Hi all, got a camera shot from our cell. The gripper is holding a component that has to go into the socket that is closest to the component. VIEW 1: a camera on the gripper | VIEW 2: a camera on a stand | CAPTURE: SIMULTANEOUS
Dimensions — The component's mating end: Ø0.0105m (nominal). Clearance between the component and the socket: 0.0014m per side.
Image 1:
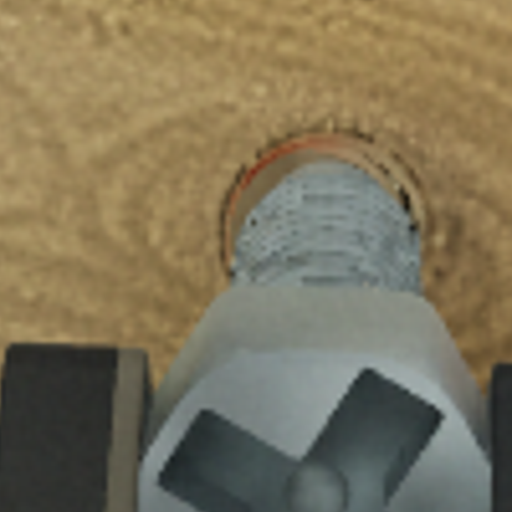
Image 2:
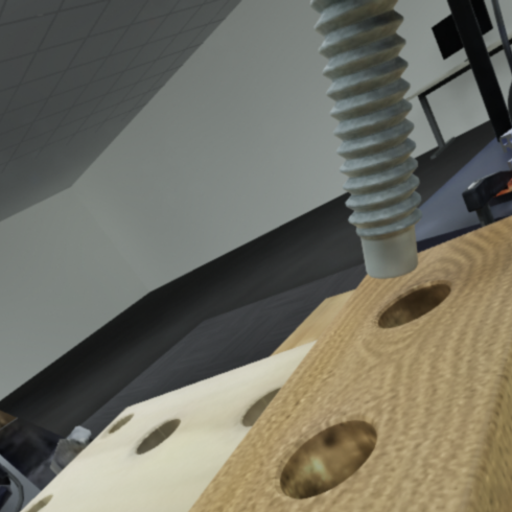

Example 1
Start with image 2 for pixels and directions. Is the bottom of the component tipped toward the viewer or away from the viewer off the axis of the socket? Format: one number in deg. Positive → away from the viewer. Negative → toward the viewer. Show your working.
If it were straight, the component would be seen about 75° from end-on
It's seen about 70° from end-on
Its back end leans 75 - 70 = 5° toward the viewer, so its bottom points away from the viewer
Answer: 5

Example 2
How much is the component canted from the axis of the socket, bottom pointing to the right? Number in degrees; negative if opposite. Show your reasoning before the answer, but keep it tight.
Bottom at (392, 270)
30 mm back along its center line: (362, 49)
If it were straight, that would be at (296, 80)
The difference has a component of 72.6 px to the right
At about 7.86 px/mm, that's 72.6 / 7.86 = 9.2 mm
Its back end leans asin(9.2 / 30) = 18° that way, so its bottom points to the left
Answer: -18

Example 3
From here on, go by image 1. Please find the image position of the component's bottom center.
(329, 223)

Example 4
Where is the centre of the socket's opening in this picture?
(326, 235)

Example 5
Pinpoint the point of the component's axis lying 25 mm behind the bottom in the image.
(324, 344)

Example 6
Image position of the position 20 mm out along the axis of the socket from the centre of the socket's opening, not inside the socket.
(331, 216)

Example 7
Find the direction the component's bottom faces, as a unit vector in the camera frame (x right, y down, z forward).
[0.01, -0.31, 0.95]

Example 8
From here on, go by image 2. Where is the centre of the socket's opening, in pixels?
(412, 303)

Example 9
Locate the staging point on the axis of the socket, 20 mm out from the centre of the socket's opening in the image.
(355, 192)

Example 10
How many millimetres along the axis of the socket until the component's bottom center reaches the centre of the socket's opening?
6.7 mm

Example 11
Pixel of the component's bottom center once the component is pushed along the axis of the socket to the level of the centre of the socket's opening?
(410, 304)

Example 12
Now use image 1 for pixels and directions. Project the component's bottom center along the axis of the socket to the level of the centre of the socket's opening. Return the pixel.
(327, 229)

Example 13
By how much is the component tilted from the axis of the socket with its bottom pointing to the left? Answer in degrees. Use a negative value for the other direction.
-2
